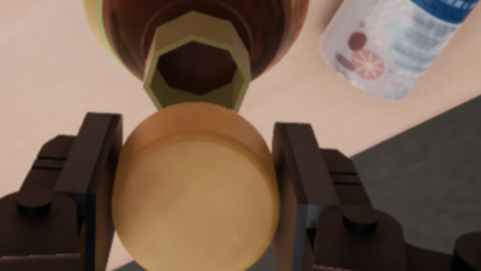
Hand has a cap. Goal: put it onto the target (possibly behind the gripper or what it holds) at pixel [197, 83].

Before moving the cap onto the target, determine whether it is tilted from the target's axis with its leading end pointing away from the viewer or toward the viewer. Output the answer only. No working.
away
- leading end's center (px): (195, 173)
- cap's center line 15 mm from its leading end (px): (194, 209)
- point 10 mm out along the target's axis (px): (197, 105)
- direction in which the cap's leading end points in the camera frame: [0.01, -0.27, 0.96]
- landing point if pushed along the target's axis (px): (196, 83)
